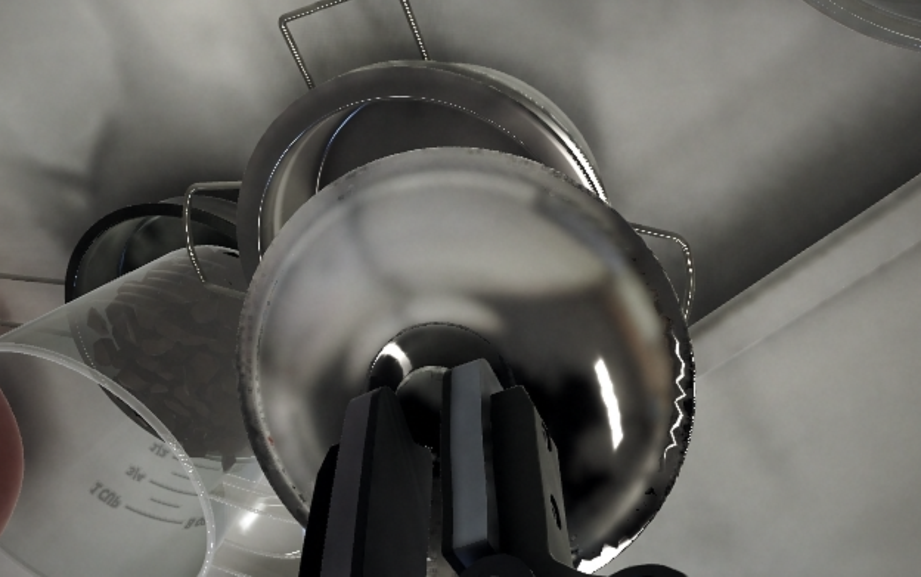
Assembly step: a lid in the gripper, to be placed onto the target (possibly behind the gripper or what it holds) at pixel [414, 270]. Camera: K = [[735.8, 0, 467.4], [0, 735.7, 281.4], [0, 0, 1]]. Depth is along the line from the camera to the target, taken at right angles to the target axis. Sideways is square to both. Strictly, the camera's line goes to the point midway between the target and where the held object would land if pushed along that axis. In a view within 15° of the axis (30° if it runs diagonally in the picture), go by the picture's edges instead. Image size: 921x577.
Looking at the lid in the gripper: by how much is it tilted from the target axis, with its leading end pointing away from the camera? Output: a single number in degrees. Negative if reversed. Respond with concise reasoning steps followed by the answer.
Leading end at (452, 384)
10 mm back along its center line: (441, 399)
If it were straight, that would be at (438, 413)
The difference has a component of 12.0 px closer to the camera
At about 4.22 px/mm, that's 12.0 / 4.22 = 2.8 mm
Its rear end leans asin(2.8 / 10) = 16° that way, so its leading end points farther from the camera
So: 16

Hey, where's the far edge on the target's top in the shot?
(339, 401)

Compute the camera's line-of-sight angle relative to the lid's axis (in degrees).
20

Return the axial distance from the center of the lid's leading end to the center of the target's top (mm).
38.0

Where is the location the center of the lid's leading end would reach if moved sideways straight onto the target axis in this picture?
(356, 347)

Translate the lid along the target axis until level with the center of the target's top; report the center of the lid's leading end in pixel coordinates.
(494, 299)
